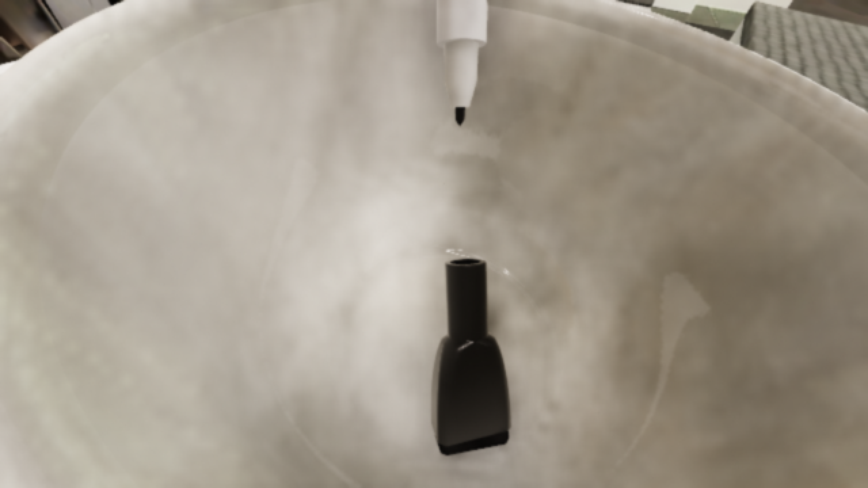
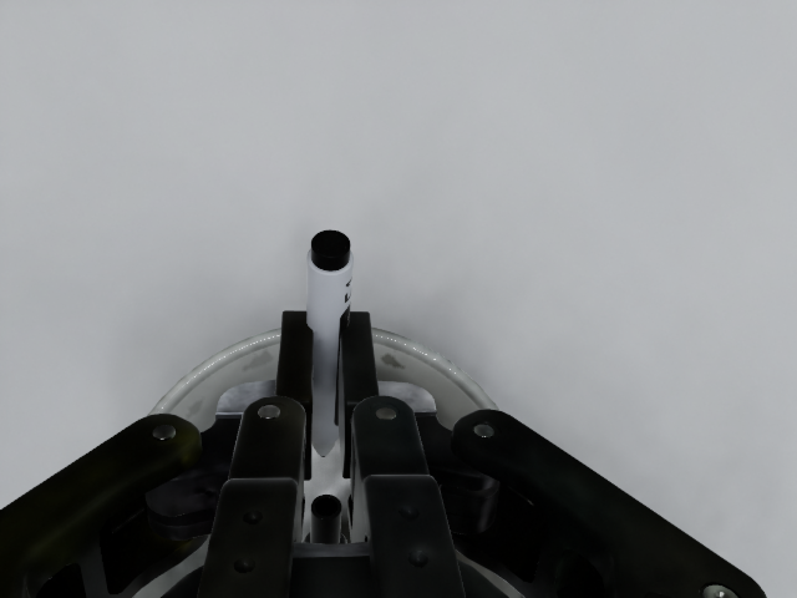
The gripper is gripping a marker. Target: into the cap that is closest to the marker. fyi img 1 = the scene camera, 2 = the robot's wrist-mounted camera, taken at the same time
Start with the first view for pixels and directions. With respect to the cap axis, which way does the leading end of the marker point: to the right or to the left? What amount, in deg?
left, 3°

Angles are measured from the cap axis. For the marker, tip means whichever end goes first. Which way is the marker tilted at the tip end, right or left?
Left

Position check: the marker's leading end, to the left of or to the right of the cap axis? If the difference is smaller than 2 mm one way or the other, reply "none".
none

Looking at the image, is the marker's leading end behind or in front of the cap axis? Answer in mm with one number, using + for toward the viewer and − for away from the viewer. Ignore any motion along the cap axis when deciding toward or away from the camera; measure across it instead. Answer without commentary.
+5

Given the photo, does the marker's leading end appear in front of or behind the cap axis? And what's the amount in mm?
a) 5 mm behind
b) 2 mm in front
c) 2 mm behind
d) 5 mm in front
d

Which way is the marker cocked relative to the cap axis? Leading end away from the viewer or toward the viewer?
away

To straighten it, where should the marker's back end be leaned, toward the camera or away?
It should be leaned away from the camera.
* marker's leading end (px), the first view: x=459, y=126
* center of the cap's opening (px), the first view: x=465, y=261
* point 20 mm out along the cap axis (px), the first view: x=462, y=178
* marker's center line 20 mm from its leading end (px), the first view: x=461, y=21
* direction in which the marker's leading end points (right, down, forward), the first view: [0.00, 0.95, 0.31]
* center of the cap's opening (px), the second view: x=326, y=506
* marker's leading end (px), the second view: x=323, y=456
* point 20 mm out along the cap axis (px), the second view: x=327, y=466
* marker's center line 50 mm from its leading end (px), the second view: x=326, y=358
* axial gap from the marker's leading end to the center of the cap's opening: 31 mm
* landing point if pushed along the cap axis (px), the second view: x=321, y=519
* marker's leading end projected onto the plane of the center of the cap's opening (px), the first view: x=464, y=265

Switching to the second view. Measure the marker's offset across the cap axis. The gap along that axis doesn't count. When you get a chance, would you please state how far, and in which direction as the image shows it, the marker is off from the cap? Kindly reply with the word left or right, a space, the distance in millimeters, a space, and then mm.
left 2 mm

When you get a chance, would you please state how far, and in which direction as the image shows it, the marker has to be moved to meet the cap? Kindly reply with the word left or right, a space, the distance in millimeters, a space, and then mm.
right 2 mm
